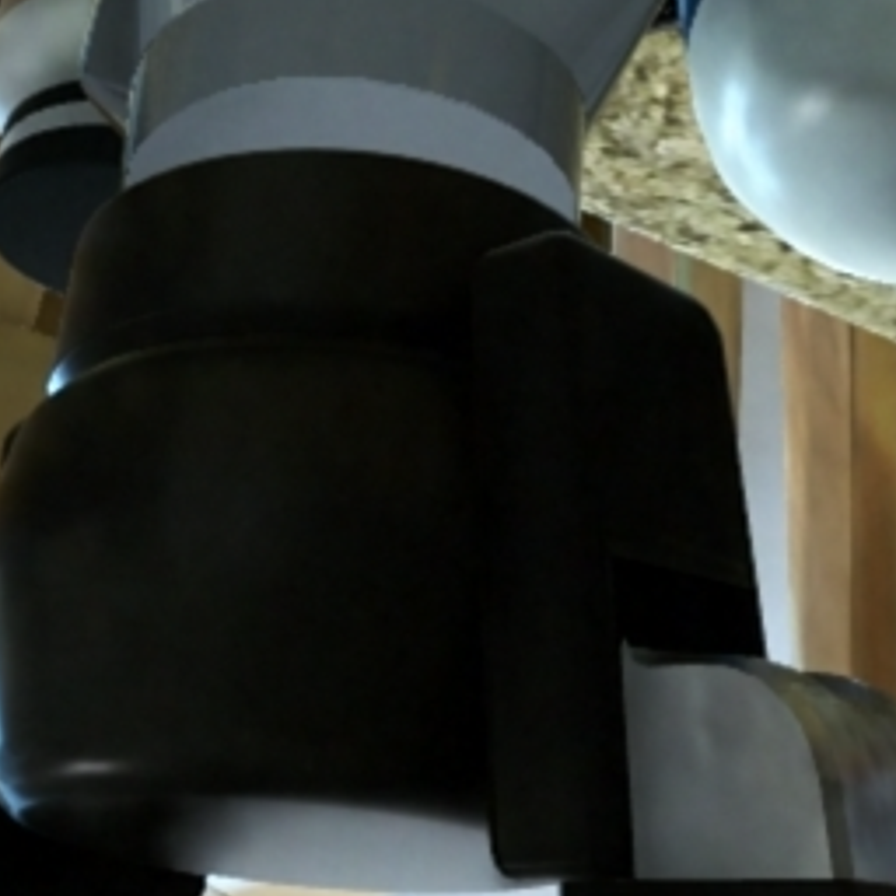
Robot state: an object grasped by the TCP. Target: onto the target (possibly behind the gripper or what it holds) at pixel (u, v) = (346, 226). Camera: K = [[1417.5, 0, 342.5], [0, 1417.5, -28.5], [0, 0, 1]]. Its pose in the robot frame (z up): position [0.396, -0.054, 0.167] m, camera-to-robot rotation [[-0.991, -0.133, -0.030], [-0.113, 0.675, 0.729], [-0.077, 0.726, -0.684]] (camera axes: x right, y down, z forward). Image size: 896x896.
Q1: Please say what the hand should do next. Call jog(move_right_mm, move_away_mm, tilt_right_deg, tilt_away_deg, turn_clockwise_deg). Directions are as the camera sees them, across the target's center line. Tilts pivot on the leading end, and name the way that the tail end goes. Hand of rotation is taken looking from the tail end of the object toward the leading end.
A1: jog(-0.4, 0.1, 0, -4, 0)
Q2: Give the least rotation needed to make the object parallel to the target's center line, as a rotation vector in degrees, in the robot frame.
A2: [4, 0, 0]
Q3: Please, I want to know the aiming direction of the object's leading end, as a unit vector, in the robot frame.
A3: [0.00, -0.07, -1.00]
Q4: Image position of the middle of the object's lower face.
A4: (345, 288)
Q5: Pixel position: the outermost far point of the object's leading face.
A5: (335, 396)
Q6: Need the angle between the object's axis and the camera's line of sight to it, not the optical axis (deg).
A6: 63°
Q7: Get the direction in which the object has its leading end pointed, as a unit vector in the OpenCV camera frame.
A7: [0.08, -0.77, 0.63]
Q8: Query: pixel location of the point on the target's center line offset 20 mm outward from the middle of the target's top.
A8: (327, 435)
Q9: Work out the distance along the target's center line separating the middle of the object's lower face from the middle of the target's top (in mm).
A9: 6.4 mm
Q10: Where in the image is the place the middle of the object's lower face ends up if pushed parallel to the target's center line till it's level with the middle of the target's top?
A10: (351, 226)
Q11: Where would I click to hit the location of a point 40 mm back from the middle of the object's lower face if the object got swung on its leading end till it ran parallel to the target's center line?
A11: (301, 800)
